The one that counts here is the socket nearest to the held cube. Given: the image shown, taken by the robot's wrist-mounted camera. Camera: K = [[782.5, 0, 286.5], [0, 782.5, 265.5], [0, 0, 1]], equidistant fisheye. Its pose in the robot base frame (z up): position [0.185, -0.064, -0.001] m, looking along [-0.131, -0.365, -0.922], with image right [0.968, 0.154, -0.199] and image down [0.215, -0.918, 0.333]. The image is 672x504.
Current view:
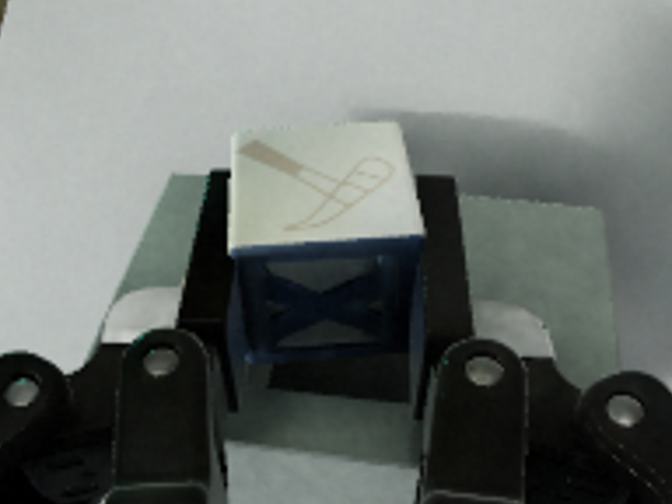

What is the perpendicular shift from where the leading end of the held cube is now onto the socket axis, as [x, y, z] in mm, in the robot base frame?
[5.0, -1.4, 4.1]
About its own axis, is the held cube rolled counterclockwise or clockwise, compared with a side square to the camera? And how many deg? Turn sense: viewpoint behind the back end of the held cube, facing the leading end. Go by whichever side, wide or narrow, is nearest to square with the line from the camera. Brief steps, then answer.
Across its leading end, its midline runs from (246,302) to (404,292)
Square to the camera, that would run from (246,299) to (404,295)
So it's rolled about 3° counterclockwise
Answer: Counterclockwise, 3°
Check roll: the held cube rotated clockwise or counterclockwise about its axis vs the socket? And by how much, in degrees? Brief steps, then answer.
Across its leading end, its midline runs from (246,302) to (404,292)
Matched to the socket, that would run from (248,289) to (404,306)
So it's rolled about 13° counterclockwise
Answer: Counterclockwise, 13°
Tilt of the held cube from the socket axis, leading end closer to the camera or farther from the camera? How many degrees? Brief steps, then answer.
Leading end at (325,297)
20 mm back along its center line: (323,219)
If it were straight, that would be at (322,218)
The difference has a component of 0.4 px closer to the camera
At about 3.97 px/mm, that's 0.4 / 3.97 = 0.1 mm
Its back end leans asin(0.1 / 20) = 0° that way
Answer: 0°
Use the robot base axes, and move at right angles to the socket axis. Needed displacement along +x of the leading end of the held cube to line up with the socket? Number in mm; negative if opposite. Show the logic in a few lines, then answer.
Move right ≈ 3.9 mm, along [0.97, 0.20, -0.15]
Move farther from the camera ≈ -5.3 mm, along [-0.22, 0.41, -0.89]
x: 3.9 × 0.97 + -5.3 × -0.22 = 4.9 mm
Answer: 4.9
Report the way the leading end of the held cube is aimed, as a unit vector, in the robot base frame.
[0.11, -0.89, -0.44]
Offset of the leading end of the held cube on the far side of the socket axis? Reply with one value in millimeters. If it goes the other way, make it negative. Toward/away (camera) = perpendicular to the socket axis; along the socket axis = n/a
5.3
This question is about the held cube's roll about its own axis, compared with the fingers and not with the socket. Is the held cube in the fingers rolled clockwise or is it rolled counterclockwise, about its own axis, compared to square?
Counterclockwise
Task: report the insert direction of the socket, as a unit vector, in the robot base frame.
[0.12, -0.89, -0.44]
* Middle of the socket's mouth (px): (347,325)
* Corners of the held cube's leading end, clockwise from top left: (246,245), (393,236), (415,356), (246,367)
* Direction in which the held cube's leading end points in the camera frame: [0.05, 0.69, 0.72]
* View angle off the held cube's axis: 42°
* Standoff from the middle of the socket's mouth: 1.9 mm
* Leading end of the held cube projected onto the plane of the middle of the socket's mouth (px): (325,304)
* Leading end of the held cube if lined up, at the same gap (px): (346,318)
